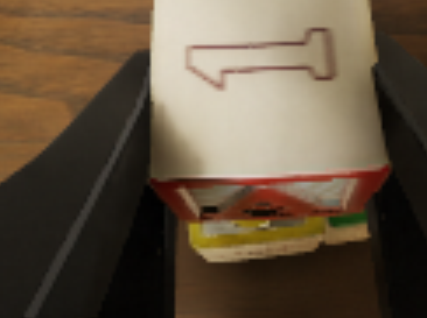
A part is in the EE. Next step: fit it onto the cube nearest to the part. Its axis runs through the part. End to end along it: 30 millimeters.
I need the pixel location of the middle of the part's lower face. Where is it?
[268, 134]
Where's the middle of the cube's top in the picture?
[251, 179]
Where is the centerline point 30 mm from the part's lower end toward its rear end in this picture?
[264, 64]
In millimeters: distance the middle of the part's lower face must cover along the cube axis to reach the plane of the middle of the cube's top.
Can't tell exactly from nearly end-on: roughly 33 to 49 mm. A side view would help.
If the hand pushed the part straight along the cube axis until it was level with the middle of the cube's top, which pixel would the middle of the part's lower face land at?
[271, 181]
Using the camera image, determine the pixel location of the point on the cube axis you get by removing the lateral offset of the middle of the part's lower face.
[241, 131]
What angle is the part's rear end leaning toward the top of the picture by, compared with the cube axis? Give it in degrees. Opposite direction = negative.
1
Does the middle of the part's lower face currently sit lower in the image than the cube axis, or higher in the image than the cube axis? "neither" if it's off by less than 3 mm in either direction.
neither
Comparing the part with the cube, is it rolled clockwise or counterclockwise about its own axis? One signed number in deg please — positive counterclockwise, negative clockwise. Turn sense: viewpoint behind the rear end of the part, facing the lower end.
-4
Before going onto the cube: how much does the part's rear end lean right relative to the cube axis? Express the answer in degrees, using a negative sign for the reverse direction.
0
